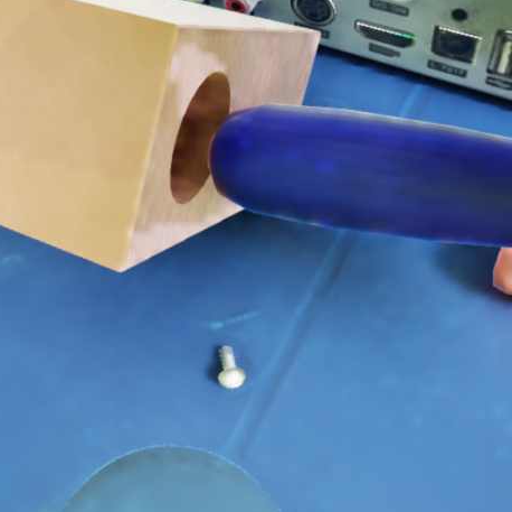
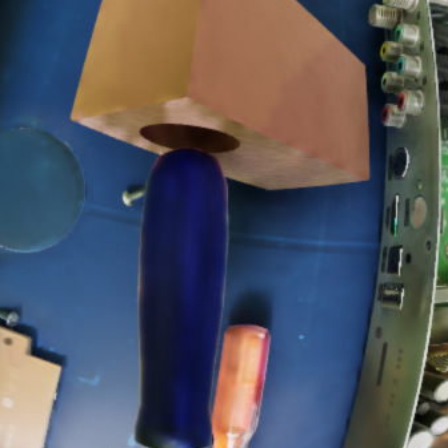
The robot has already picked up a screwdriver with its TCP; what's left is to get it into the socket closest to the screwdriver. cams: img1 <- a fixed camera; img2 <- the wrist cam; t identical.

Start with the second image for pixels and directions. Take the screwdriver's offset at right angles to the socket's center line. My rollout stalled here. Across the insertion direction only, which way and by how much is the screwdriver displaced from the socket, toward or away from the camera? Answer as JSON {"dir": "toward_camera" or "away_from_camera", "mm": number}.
{"dir": "away_from_camera", "mm": 3}
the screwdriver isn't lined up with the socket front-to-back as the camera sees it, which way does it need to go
forward, toward the camera
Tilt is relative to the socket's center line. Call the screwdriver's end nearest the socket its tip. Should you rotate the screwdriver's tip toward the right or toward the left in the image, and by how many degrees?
Toward the right, 4°
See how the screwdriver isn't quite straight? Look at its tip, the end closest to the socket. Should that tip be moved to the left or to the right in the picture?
Right
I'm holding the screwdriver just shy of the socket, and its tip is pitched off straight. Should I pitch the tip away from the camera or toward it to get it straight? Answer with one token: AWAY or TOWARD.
TOWARD
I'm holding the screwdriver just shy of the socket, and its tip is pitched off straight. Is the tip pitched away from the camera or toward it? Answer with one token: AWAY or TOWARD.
AWAY
